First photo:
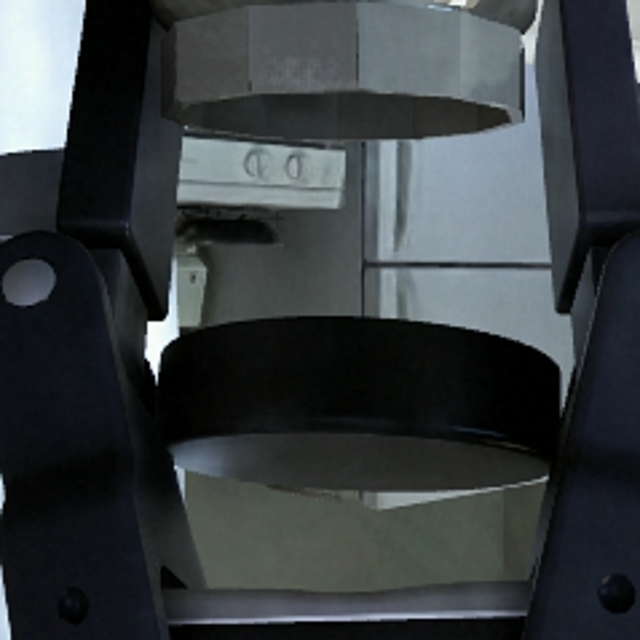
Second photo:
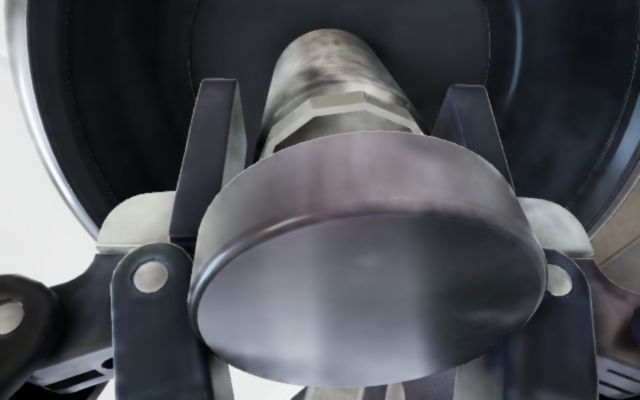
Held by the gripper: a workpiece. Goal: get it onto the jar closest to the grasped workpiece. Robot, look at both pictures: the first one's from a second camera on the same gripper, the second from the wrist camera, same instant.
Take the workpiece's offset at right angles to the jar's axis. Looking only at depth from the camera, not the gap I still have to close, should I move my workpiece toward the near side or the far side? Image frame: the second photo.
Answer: Toward the far side.
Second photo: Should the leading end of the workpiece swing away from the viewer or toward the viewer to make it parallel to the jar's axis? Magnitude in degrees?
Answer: away, 18°
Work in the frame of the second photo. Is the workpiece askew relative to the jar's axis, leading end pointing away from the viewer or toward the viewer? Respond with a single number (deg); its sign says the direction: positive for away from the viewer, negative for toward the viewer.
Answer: -18
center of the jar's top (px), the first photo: (346, 119)
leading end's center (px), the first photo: (362, 369)
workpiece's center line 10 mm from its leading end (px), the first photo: (358, 457)
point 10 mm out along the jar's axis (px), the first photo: (346, 213)
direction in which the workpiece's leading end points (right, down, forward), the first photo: [0.03, -0.96, 0.27]
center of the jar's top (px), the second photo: (348, 196)
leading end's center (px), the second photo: (357, 253)
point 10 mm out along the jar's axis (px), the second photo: (353, 222)
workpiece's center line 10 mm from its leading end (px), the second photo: (366, 316)
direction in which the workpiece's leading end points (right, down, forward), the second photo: [-0.06, -0.73, 0.68]
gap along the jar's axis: 27 mm
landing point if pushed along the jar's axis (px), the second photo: (343, 171)
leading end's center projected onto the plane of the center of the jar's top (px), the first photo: (361, 126)
